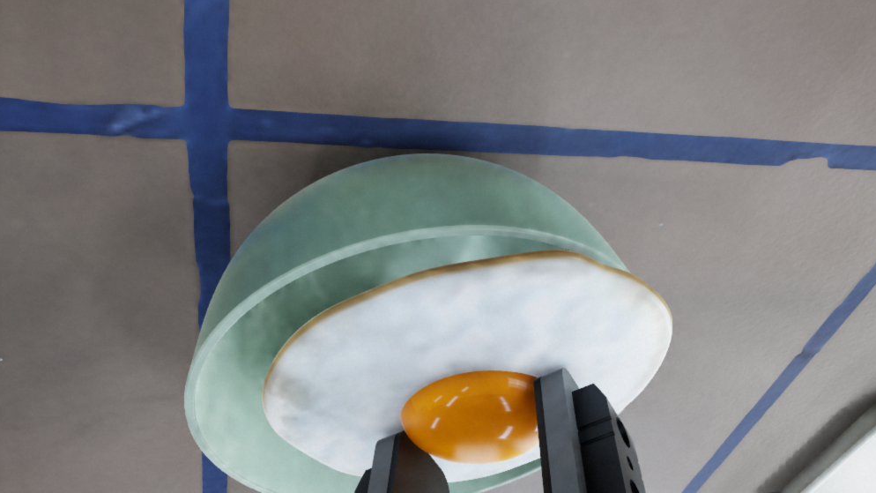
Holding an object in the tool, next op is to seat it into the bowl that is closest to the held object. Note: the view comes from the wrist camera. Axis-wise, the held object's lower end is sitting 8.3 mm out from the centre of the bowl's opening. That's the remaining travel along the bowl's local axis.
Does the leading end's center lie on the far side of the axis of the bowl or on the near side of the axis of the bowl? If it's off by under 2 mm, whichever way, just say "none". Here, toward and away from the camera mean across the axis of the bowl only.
near side
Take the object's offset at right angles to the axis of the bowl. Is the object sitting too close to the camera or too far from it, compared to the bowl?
Too close
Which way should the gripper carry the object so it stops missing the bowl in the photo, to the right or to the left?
It should carry it to the left.
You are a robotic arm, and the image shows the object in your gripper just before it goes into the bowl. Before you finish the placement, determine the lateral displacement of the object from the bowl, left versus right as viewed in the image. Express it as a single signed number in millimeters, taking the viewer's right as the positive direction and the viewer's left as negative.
+12 mm
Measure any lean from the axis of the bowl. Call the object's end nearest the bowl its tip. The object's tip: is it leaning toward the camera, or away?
toward
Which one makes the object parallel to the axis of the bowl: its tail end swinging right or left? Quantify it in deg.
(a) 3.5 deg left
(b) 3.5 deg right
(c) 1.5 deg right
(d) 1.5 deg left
c
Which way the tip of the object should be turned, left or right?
It should be turned to the left.
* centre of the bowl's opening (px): (430, 397)
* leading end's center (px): (476, 376)
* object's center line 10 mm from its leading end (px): (484, 415)
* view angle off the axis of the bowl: 57.4 deg
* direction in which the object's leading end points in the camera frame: [-0.16, -0.76, 0.63]
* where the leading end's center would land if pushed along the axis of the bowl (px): (469, 347)
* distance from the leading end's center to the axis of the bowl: 21 mm
